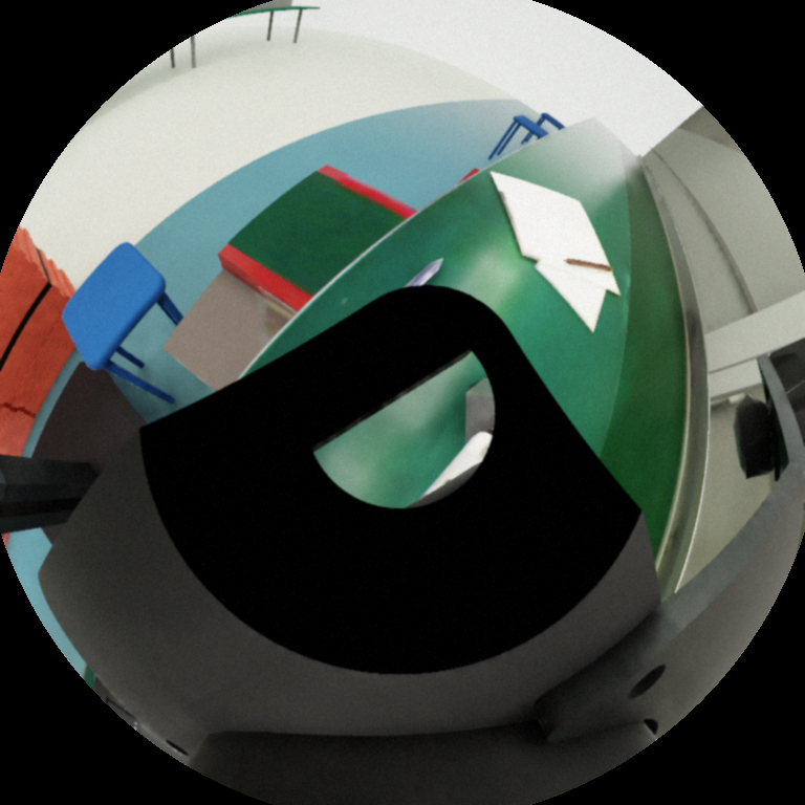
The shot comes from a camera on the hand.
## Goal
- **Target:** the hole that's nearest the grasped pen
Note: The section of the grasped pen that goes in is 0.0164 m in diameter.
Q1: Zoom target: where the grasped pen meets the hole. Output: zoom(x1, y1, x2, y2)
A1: zoom(440, 370, 550, 480)
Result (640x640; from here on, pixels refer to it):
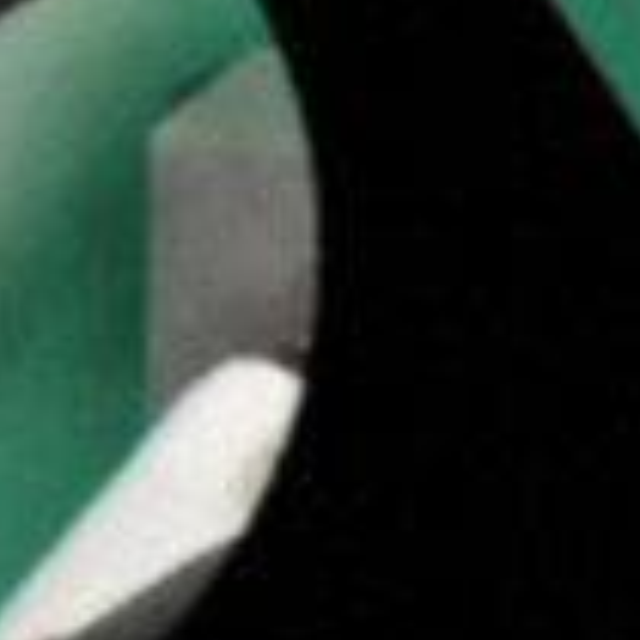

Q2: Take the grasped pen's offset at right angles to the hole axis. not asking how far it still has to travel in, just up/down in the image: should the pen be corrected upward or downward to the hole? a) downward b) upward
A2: b

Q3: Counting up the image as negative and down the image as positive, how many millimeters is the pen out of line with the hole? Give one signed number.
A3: +3.0 mm

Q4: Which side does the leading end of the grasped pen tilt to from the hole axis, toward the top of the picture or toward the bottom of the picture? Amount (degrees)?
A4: 0 degrees

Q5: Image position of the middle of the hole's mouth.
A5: (342, 329)

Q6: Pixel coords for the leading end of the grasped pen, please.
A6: (308, 350)

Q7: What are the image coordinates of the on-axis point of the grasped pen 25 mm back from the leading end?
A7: (239, 448)

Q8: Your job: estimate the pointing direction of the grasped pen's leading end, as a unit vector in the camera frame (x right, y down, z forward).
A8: [0.54, -0.33, 0.78]

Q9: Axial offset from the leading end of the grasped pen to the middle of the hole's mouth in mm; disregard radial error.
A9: 1.4 mm

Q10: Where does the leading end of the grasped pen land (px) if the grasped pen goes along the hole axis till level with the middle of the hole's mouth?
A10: (311, 345)

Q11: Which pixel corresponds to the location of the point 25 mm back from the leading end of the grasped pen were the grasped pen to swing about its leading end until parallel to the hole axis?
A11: (240, 446)
